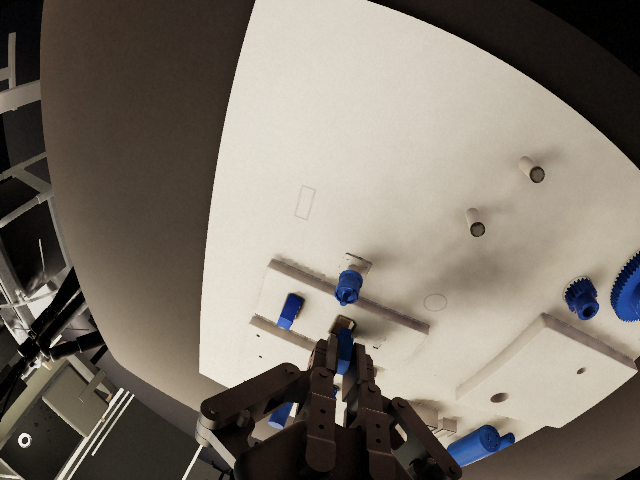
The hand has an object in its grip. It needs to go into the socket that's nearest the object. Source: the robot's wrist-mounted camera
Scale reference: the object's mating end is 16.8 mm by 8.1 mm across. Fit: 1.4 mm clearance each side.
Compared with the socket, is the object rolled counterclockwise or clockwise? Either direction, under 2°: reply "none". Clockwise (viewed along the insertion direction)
Counterclockwise
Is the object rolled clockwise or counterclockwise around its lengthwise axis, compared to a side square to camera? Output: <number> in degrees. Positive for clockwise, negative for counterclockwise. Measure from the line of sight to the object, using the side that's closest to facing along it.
1
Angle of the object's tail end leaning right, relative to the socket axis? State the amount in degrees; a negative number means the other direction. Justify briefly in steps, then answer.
Leading end at (345, 334)
20 mm back along its center line: (340, 359)
If it were straight, that would be at (338, 357)
The difference has a component of 1.9 px right
At about 1.55 px/mm, that's 1.9 / 1.55 = 1.2 mm
Its tail end leans asin(1.2 / 20) = 3° that way, so its leading end points left
Final answer: 3
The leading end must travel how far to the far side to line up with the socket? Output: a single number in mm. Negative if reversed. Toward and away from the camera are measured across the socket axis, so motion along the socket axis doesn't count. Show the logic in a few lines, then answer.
Leading end at (345, 334), socket at (342, 327)
Gap along the axis ≈ 3.0 mm
Pushed straight in, it lands at (346, 331)
Its miss has a component of 2.6 px to the far side
Scale that way ≈ 0.94 px/mm
Offset = 2.6 / 0.94 = 2.8 mm
Final answer: -2.8
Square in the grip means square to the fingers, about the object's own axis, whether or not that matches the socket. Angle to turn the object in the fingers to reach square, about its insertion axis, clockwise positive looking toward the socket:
+14°
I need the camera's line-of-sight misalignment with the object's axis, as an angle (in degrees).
56°
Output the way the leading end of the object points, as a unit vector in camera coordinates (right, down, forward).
[0.21, -0.61, 0.76]
